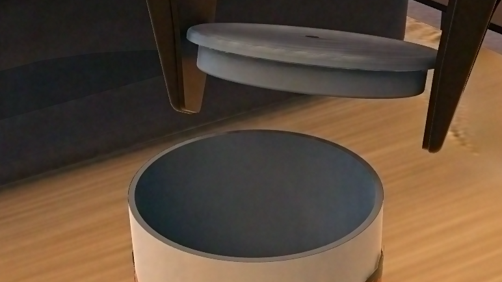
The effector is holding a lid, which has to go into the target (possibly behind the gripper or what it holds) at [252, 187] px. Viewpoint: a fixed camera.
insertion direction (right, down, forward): [0.11, 0.88, 0.46]
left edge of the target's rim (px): (134, 187)
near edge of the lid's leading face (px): (316, 95)

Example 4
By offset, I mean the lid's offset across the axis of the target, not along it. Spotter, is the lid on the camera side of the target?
No

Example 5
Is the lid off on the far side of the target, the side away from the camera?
Yes
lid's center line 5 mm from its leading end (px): (310, 50)
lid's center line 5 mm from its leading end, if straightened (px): (307, 52)
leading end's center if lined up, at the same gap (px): (250, 124)
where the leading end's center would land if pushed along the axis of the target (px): (307, 137)

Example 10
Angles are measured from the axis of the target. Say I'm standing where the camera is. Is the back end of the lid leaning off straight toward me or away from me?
Away

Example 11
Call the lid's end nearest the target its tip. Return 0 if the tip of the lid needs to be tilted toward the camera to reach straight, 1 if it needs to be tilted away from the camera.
1

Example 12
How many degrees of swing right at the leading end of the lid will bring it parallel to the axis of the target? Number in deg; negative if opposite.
8

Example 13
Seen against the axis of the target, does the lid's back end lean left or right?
right
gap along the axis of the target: 12.7 mm
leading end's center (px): (307, 77)
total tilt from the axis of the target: 18°
